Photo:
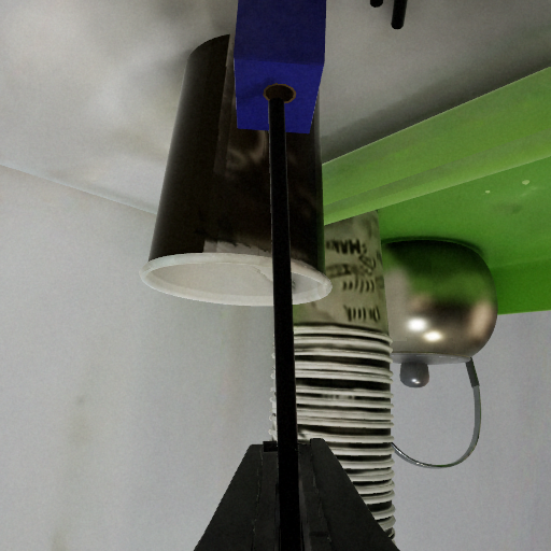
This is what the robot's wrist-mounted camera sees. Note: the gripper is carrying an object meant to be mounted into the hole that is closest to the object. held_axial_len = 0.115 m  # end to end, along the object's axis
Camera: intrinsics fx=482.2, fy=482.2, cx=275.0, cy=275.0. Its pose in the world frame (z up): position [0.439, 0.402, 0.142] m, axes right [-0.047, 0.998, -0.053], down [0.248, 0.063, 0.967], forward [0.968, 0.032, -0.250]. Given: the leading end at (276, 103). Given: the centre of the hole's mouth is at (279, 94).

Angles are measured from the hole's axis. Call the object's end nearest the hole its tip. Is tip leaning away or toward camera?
away
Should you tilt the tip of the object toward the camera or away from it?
toward
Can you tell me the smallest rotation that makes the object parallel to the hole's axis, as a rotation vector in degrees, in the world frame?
[4, 5, 0]
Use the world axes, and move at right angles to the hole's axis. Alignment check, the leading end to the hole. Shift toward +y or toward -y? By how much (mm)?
0.8 mm +y
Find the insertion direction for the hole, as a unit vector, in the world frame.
[0.00, 0.00, -1.00]
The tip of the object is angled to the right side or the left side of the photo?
It is angled to the left side.
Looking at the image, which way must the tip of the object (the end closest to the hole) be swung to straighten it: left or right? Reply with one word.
right
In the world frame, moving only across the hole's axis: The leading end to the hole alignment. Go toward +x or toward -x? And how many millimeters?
5.9 mm +x
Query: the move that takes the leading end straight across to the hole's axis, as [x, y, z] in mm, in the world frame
[5.9, 0.8, 0.0]
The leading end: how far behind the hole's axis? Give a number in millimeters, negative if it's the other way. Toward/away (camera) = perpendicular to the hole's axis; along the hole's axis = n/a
-5.9
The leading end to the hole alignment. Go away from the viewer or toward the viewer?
Away
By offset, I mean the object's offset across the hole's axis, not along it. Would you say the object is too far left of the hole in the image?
Yes
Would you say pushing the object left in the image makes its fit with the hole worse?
Yes
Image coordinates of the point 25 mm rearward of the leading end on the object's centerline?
(279, 188)
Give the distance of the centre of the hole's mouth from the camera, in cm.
14.1 cm
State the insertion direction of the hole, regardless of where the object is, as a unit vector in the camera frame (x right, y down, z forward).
[0.05, -0.97, 0.25]
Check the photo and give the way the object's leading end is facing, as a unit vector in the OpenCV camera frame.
[-0.03, -0.94, 0.33]
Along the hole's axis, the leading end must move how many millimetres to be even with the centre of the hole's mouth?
6.9 mm
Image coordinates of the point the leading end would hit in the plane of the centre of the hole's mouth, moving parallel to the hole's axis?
(277, 80)
